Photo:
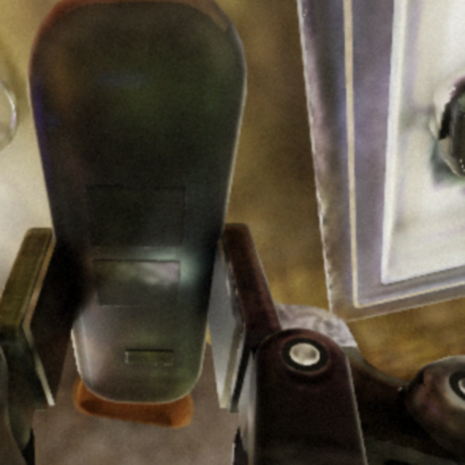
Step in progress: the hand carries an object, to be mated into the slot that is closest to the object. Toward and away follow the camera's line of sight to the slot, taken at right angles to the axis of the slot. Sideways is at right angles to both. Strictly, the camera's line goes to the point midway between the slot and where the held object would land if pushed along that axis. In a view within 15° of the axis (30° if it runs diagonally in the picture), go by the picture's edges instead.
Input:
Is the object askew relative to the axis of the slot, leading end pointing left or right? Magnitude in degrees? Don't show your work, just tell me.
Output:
right, 16°
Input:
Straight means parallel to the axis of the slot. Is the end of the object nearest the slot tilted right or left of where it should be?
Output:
right
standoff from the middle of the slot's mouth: 8.3 mm
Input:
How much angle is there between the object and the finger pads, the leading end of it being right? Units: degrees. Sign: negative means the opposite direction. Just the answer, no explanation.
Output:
-1
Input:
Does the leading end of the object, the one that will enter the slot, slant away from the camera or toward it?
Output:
toward
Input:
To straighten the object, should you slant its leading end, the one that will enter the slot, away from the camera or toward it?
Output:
away
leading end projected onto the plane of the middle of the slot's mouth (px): (134,406)
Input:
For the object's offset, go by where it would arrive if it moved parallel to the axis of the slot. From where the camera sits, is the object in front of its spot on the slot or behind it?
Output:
in front
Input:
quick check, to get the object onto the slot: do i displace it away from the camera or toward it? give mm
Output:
away from the camera, 2.3 mm
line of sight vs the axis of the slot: 30°
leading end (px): (139,394)
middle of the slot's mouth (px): (134,399)
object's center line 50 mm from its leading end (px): (137,255)
